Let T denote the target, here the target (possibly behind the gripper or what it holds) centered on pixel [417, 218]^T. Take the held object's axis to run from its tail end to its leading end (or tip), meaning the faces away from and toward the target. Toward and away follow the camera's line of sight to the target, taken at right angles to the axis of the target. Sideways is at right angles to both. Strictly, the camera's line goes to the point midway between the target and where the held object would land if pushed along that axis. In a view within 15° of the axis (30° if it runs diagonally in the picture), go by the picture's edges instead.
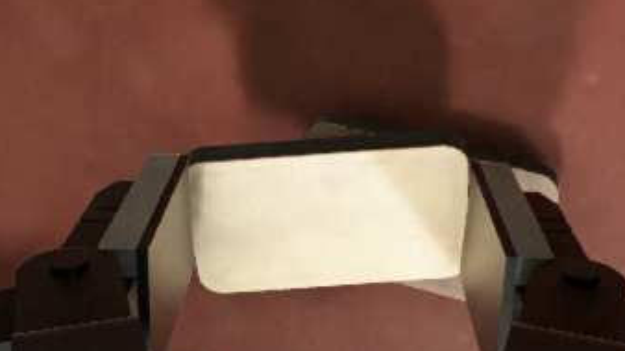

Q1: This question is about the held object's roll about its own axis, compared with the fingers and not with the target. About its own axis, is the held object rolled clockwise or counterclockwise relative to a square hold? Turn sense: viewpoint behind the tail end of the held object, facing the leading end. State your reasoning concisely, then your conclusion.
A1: Across its leading end, its midline runs from [193, 214] to [466, 195]
Square in the fingers, that would run from [191, 201] to [465, 208]
So it's rolled about 7° counterclockwise
Answer: Counterclockwise

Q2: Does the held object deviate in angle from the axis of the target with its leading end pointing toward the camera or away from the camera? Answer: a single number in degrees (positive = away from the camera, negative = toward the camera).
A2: -6

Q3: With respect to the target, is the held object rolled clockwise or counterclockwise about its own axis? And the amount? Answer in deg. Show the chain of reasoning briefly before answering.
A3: Across its leading end, its midline runs from [193, 214] to [466, 195]
Matched to the target, that would run from [191, 192] to [463, 217]
So it's rolled about 12° counterclockwise
Answer: Counterclockwise, 12°

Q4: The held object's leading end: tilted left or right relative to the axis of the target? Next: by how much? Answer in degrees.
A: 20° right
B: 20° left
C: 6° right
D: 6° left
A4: B
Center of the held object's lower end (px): [329, 205]
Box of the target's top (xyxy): [285, 115, 564, 320]
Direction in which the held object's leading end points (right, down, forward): [-0.03, -0.50, 0.87]
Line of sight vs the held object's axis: 39°
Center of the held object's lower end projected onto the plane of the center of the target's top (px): [346, 180]
